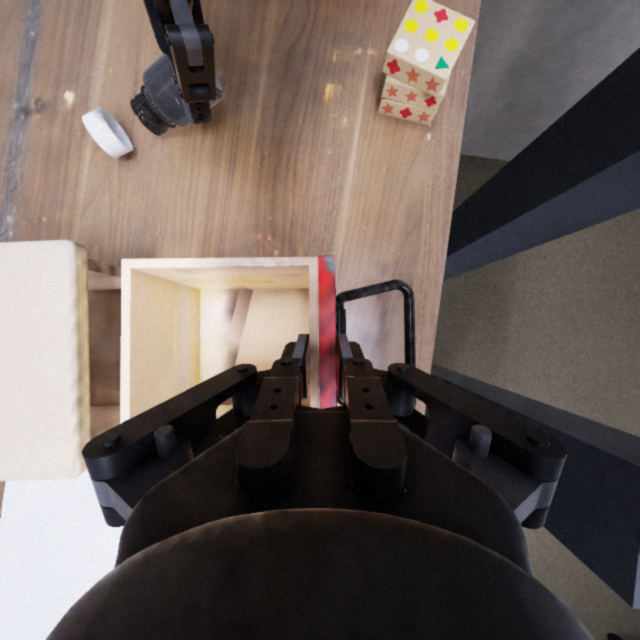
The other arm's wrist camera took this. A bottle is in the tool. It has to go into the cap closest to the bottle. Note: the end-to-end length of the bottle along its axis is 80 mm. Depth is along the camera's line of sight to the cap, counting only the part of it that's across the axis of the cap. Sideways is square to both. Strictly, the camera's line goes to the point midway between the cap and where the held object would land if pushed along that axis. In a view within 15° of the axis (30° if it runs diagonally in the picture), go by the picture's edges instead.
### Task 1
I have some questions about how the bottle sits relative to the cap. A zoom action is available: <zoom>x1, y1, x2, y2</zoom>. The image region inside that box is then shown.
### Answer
<zoom>50, 60, 190, 200</zoom>
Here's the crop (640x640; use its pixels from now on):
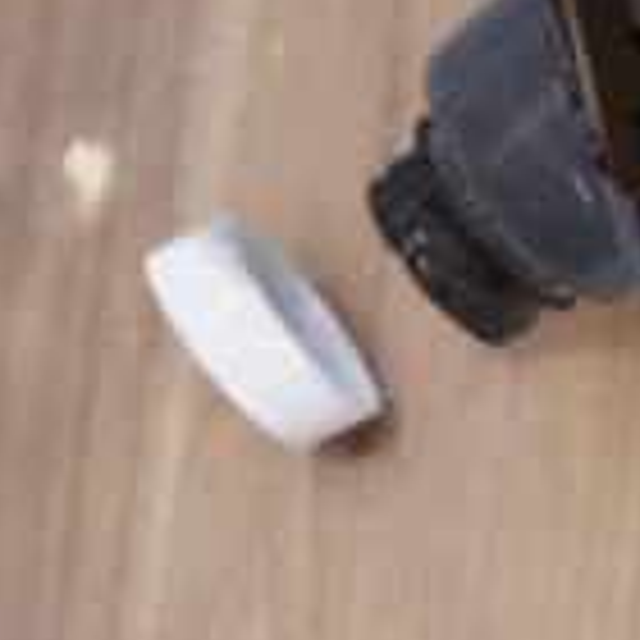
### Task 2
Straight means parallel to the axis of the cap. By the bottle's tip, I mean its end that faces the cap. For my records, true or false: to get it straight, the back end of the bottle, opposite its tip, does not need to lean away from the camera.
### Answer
False
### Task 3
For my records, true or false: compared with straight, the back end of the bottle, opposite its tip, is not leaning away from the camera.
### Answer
True
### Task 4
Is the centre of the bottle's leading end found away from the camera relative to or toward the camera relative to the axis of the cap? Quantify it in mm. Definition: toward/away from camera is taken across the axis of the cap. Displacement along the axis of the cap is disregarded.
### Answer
Can't tell exactly from this view: probably between 4.0 mm toward and 11.0 mm away. I'd look again from closer, or from another side.
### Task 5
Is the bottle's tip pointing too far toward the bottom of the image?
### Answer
Yes
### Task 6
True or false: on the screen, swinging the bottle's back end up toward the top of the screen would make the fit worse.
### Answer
True
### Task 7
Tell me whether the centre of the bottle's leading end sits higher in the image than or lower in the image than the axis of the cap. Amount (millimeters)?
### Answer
lower, 2.1 mm
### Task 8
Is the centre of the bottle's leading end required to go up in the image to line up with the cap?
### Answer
yes
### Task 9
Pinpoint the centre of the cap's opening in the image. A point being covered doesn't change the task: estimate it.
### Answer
(307, 318)
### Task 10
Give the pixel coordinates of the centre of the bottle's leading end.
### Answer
(442, 267)
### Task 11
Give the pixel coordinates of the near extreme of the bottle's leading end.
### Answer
(413, 287)
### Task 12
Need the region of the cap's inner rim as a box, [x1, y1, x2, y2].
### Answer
[232, 223, 374, 405]
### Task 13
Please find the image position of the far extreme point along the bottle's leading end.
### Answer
(468, 248)
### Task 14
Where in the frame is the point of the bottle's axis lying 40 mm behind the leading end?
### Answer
(573, 153)
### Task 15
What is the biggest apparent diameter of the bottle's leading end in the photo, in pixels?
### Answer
215 px
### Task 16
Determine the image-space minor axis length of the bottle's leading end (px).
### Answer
66 px
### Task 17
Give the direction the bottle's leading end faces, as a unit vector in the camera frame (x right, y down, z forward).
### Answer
[-0.89, 0.35, 0.31]
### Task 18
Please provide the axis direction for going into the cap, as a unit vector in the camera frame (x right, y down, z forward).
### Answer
[-0.90, 0.44, 0.01]
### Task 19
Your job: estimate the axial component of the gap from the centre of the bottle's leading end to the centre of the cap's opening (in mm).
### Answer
29.6 mm
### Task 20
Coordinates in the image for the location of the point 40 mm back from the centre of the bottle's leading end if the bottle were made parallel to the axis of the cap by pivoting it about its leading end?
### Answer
(607, 185)
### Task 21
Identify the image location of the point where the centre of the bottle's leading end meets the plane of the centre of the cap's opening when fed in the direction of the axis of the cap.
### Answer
(320, 327)
